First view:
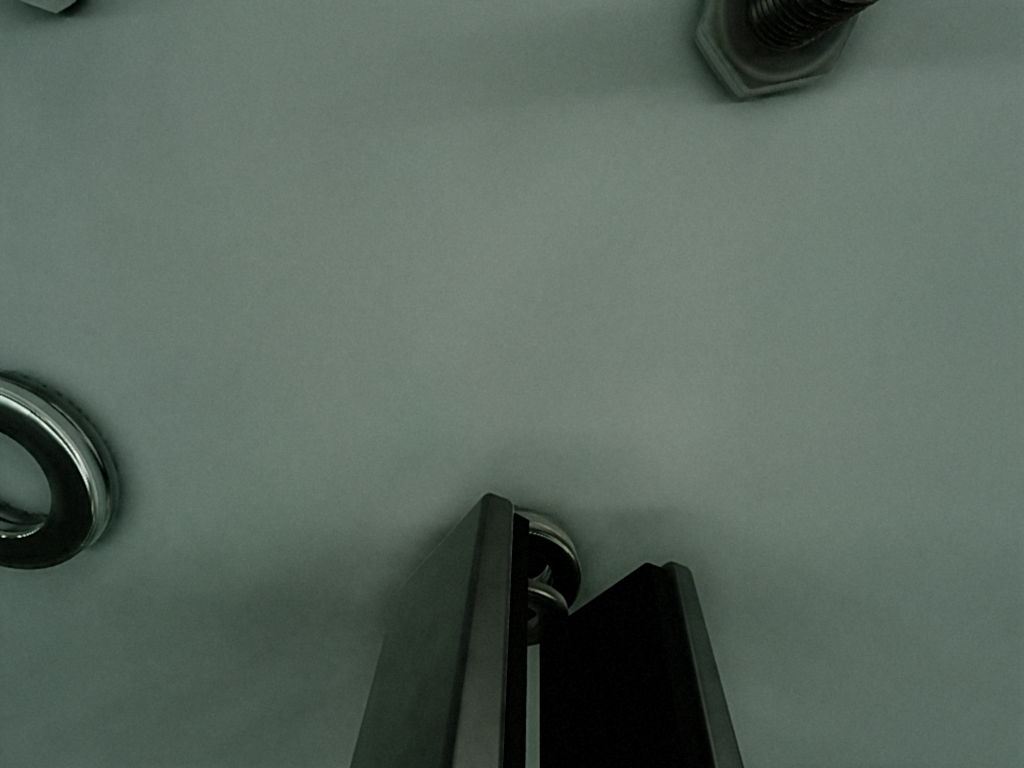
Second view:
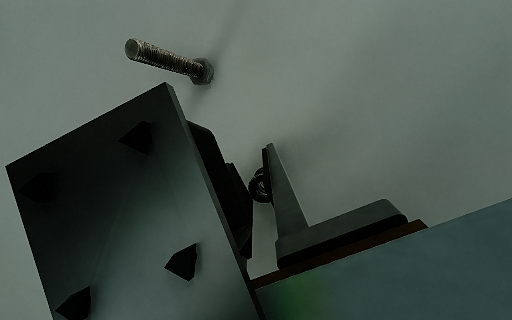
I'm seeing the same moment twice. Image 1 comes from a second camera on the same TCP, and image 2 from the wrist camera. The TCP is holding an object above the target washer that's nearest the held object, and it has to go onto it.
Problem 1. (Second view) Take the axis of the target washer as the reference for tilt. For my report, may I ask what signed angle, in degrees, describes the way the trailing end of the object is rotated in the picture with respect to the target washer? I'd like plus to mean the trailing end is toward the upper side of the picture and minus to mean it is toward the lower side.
-10°
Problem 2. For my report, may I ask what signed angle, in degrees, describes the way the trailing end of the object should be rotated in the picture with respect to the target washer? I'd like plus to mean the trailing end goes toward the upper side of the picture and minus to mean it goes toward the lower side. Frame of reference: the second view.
+10°
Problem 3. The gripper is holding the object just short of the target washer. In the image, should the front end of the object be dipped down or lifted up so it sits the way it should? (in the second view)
down
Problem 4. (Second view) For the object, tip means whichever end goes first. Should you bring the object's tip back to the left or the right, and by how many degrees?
The right, 19°
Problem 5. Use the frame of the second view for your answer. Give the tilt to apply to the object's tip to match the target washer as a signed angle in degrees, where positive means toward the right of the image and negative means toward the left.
+19°
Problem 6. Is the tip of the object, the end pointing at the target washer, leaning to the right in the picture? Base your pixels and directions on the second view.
No
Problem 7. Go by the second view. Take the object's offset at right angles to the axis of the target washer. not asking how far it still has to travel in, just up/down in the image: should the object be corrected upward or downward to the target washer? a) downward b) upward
b
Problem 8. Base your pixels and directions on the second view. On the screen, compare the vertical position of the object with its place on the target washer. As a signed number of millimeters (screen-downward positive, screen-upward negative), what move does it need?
-2.4 mm
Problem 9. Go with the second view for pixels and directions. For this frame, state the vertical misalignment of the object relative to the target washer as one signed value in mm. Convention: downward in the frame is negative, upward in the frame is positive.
-2.4 mm
